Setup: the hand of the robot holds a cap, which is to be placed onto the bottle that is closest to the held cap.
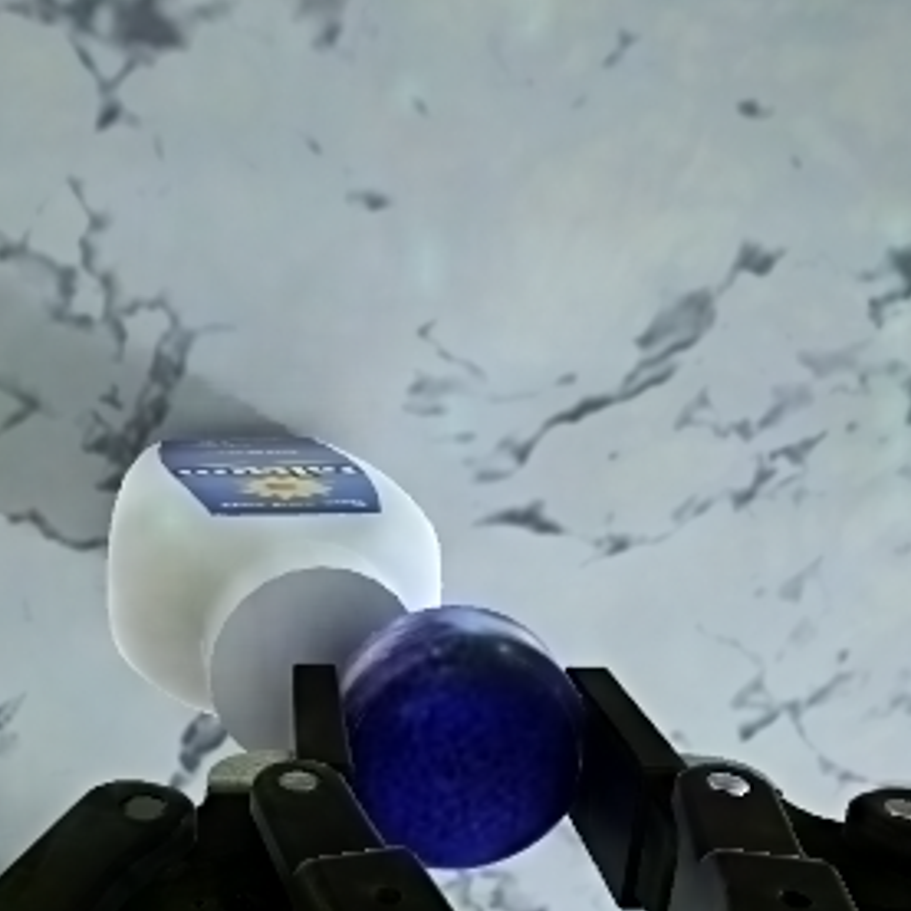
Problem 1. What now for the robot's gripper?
Tilt the cap's back end 6.6° right and 2.3° toward the top of the picture, pivoting on its leading end. Shift the cap 20 mm left and 6 mm toward the top of the picture. Then guide it straight on.
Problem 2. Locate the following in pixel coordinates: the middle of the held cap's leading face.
x=445, y=719
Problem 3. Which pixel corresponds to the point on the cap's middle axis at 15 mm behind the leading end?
x=462, y=761
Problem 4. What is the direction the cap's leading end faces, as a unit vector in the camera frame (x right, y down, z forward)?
[-0.02, -0.36, 0.93]
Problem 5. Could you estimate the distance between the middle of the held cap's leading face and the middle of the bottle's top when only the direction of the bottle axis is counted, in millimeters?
8 mm
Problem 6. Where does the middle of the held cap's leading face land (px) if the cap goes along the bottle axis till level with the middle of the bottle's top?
x=431, y=701
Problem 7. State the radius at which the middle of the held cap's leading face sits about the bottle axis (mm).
21 mm
